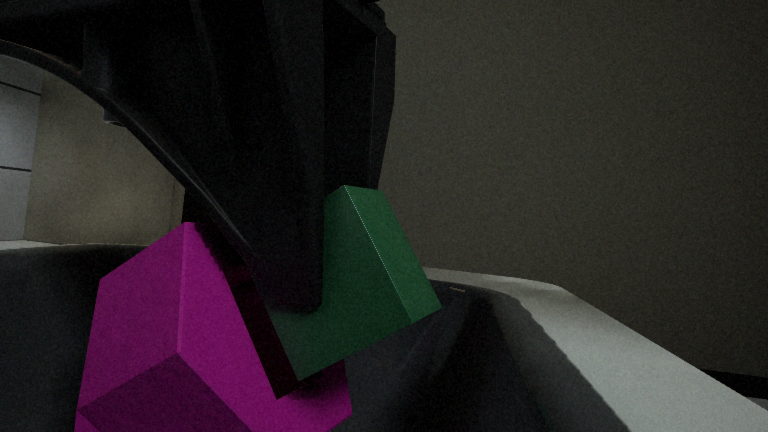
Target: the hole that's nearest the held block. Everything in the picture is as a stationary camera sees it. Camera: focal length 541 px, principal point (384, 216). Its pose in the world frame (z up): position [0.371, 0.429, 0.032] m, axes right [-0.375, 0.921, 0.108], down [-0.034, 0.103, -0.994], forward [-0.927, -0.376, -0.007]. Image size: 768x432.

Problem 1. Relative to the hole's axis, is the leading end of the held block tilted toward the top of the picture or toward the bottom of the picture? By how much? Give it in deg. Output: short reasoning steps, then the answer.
Leading end at (293, 307)
30 mm back along its center line: (377, 260)
If it were straight, that would be at (378, 260)
The difference has a component of 0.8 px toward the top of the picture
At about 3.68 px/mm, that's 0.8 / 3.68 = 0.2 mm
Its back end leans asin(0.2 / 30) = 0° that way
=> 0°
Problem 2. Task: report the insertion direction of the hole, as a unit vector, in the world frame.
[0.00, -0.82, -0.57]
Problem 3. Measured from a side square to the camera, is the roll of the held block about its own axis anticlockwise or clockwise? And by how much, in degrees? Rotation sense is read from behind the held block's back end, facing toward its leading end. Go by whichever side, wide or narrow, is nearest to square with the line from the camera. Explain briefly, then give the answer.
Across its leading end, its midline runs from (266, 249) to (321, 369)
Square to the camera, that would run from (262, 250) to (326, 366)
So it's rolled about 8° clockwise
=> clockwise, 8°
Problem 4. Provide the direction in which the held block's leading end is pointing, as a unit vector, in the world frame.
[-0.01, -0.82, -0.57]
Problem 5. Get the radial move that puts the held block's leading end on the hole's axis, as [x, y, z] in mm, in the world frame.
[-0.4, 1.0, -1.4]
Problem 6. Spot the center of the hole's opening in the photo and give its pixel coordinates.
(275, 324)
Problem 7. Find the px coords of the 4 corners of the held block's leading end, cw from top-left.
(239, 251), (290, 247), (342, 358), (298, 381)
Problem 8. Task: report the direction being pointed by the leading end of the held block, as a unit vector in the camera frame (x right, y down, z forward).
[-0.81, 0.49, 0.32]
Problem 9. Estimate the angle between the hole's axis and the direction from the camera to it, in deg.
56°
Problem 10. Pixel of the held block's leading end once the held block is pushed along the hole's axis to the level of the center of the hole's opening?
(272, 319)
